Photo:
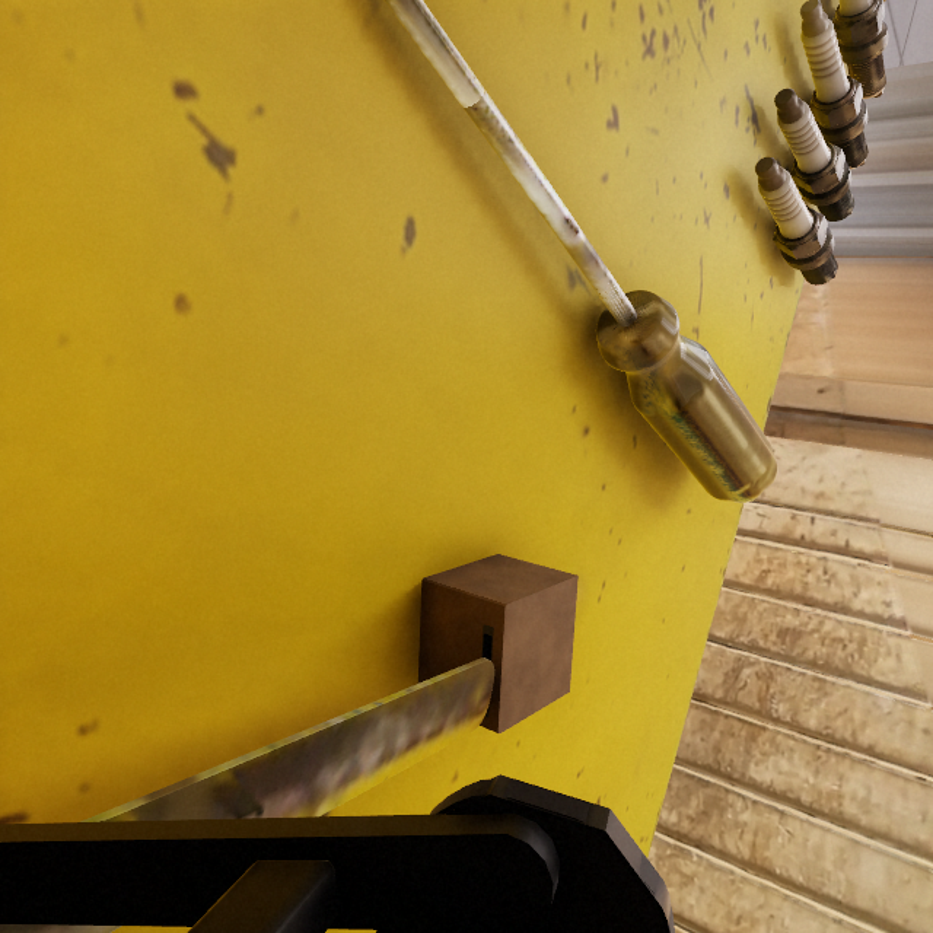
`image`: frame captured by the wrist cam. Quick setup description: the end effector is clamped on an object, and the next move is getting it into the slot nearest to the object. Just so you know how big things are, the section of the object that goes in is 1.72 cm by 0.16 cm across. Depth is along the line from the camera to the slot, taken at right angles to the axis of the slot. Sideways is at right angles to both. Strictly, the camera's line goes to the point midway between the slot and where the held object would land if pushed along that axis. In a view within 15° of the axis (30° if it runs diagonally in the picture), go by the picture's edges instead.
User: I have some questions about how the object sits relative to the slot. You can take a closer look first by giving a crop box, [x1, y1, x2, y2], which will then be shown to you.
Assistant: [240, 610, 520, 890]
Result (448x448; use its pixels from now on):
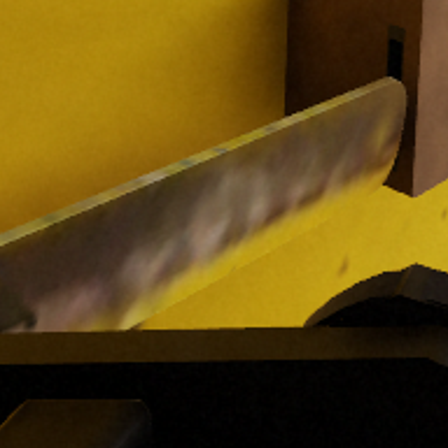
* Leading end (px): (398, 126)
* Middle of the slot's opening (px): (393, 98)
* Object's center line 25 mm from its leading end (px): (305, 170)
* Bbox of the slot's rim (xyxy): [383, 37, 402, 158]
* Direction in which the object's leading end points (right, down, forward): [0.50, 0.00, 0.86]
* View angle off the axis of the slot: 43.0°
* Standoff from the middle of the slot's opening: 1.1 mm
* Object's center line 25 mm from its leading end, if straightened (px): (281, 187)
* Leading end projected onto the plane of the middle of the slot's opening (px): (403, 124)
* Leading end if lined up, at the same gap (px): (388, 100)
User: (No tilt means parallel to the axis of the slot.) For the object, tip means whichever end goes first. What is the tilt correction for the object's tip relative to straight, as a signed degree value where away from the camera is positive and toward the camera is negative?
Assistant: -11.5°
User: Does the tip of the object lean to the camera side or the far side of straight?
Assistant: It leans to the far side, by 11.5°.
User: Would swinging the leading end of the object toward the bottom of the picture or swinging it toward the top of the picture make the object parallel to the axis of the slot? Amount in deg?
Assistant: 1.4° up
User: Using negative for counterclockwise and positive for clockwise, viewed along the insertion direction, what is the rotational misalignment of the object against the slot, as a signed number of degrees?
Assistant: +3.6°
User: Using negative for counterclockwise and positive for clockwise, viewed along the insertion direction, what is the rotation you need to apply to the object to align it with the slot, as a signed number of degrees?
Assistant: -3.6°
